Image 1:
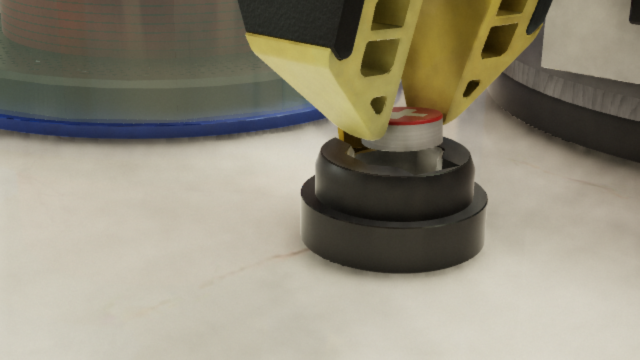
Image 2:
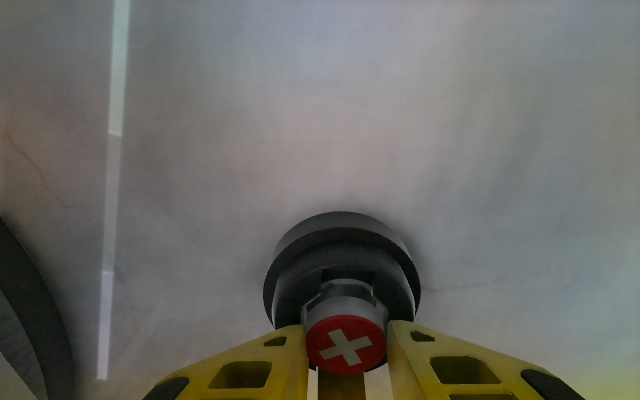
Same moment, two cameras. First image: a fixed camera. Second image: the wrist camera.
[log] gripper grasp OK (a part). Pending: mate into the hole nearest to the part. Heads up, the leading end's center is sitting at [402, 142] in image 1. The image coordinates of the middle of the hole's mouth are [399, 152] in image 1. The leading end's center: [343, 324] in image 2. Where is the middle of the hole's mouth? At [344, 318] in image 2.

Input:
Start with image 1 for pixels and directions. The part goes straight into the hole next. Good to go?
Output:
No. Swing the part's tail end 3° right and 5° toward the camera, pivoting on its leading end. Move the part 0.001 m left. Then guide it straight in.
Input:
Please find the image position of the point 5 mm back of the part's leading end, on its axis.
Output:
[401, 124]
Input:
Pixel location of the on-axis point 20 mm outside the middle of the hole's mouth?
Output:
[402, 81]
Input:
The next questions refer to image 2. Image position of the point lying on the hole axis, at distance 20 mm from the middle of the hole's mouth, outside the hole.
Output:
[349, 375]
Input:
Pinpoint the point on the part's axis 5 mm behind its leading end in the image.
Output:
[344, 338]
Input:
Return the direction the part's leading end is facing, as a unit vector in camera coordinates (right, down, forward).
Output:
[0.02, -0.45, 0.89]
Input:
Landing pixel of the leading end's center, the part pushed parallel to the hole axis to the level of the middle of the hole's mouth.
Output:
[343, 317]
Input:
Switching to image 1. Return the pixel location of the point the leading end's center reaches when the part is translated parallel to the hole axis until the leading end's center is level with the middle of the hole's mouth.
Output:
[401, 153]
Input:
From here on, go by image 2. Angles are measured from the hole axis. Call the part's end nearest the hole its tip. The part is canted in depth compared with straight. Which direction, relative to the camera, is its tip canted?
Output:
Toward the camera
